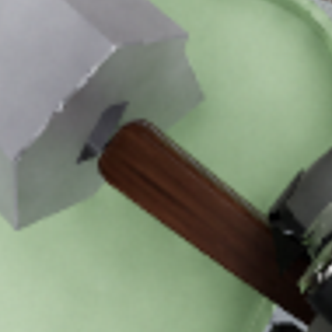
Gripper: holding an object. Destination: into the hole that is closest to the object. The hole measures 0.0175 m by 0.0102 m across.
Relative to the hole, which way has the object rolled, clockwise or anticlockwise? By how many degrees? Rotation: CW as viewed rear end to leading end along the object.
Clockwise, 9 degrees
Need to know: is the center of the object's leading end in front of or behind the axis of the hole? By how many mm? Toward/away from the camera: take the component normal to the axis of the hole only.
Hard to tell from this view: probably between 9.0 mm in front and 1.0 mm behind. I'd look again from closer, or from another side.
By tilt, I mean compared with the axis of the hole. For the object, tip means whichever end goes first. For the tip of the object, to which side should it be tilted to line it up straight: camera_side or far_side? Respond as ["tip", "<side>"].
["tip", "far_side"]
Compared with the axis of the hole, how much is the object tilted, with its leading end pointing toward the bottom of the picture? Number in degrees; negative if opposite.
4
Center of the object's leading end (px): (113, 139)
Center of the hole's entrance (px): (101, 132)
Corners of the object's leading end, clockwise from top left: (123, 120), (134, 113), (103, 157), (91, 166)
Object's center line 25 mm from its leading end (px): (199, 206)
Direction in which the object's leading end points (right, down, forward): [-0.79, -0.61, -0.12]
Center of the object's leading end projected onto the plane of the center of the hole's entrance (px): (102, 130)
